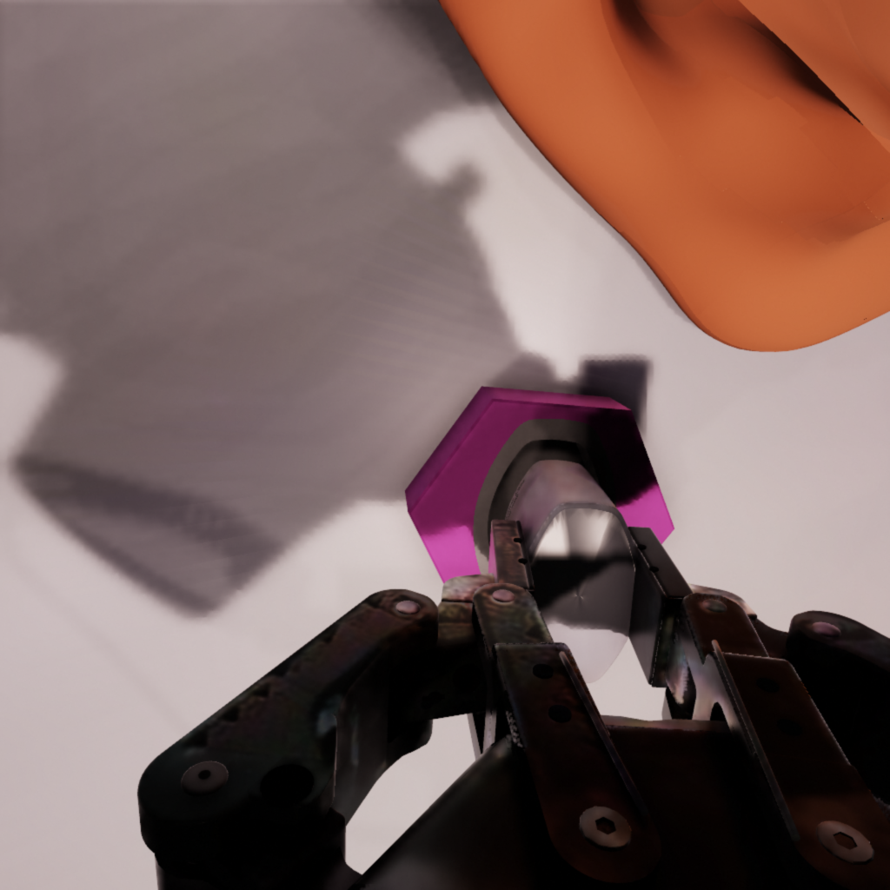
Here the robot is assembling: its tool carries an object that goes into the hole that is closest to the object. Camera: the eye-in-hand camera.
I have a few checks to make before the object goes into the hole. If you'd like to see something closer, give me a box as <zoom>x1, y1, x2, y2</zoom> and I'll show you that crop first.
<zoom>360, 300, 710, 650</zoom>
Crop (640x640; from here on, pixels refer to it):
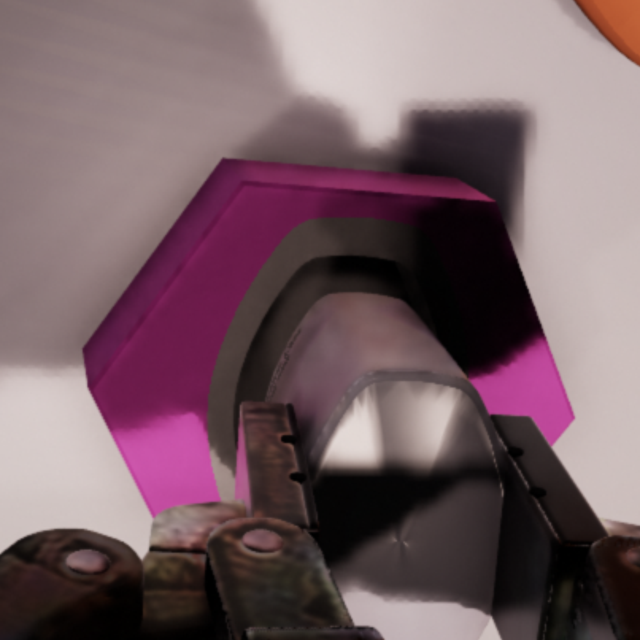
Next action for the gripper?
Swing the object's rear end 7 deg right and 5 deg down in the image, pivoting on its leading end. Then guide it straight in.
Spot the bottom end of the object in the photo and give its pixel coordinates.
(350, 430)
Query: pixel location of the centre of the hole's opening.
(338, 404)
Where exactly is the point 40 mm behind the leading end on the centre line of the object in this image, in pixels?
(393, 526)
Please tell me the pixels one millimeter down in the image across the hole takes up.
5.5
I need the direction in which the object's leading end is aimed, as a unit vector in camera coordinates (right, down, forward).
[0.02, -0.18, 0.98]
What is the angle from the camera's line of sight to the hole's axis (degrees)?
26 deg
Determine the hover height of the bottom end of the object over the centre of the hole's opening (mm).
6.6 mm
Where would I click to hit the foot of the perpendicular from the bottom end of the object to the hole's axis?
(348, 420)
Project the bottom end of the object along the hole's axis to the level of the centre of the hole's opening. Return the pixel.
(340, 415)
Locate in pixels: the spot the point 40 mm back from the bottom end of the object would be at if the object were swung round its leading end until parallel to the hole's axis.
(428, 550)
